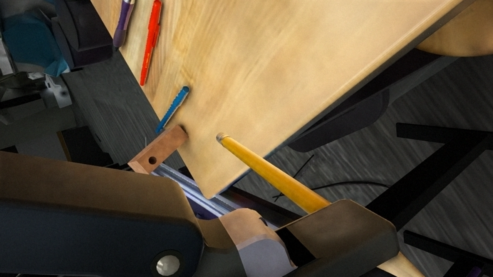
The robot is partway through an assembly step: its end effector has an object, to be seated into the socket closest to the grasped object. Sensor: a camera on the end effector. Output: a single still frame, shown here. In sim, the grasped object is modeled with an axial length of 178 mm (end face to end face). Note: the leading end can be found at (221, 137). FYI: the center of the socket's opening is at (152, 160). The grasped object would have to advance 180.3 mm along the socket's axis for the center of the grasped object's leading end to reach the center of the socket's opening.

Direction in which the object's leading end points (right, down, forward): [-0.33, -0.19, 0.93]
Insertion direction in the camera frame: [-0.52, 0.12, 0.85]

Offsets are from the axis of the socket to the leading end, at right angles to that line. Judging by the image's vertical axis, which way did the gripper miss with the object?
Up
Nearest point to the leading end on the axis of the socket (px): (224, 143)

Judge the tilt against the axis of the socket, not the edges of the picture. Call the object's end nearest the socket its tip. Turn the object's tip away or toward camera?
toward

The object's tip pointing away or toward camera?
away

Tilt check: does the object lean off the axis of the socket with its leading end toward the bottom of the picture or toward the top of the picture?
Up
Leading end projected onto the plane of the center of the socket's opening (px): (150, 157)
